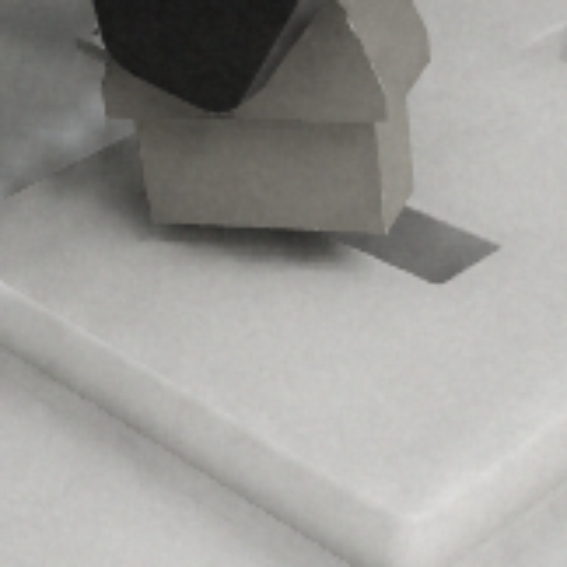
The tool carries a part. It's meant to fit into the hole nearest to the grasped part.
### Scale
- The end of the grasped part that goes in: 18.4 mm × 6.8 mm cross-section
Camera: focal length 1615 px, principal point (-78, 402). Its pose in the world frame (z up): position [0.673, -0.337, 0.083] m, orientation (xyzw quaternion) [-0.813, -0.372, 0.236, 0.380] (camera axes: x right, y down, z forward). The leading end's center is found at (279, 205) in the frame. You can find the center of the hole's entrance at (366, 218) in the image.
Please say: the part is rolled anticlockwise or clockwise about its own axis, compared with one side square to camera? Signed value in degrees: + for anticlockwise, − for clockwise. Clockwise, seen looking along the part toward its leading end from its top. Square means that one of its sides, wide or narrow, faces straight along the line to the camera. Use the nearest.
-24
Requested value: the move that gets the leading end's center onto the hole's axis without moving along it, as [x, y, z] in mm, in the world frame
[1.7, 8.3, 0.0]
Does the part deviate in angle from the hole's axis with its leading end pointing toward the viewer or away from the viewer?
toward
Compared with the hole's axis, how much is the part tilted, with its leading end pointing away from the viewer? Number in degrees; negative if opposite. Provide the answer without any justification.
-3
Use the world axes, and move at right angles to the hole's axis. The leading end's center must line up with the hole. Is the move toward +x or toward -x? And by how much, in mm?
+x, 2 mm
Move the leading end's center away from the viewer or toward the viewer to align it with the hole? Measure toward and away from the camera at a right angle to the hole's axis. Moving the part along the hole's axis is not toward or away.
away
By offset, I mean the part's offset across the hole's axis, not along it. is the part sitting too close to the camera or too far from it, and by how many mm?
too close to the camera, 5 mm
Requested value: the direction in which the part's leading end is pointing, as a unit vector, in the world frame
[0.15, 0.05, -0.99]
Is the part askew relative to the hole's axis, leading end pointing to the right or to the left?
right
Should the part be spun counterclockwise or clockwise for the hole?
Clockwise
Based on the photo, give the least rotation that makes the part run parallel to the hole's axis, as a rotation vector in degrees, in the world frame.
[-3, 8, 0]
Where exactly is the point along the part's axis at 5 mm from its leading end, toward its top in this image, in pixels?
(272, 145)
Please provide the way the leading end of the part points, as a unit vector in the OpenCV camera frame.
[0.23, 0.82, 0.52]
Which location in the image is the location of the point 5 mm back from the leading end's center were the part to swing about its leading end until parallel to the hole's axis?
(282, 147)
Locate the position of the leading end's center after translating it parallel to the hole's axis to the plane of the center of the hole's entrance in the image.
(278, 252)
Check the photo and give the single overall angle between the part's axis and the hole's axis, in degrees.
9 degrees
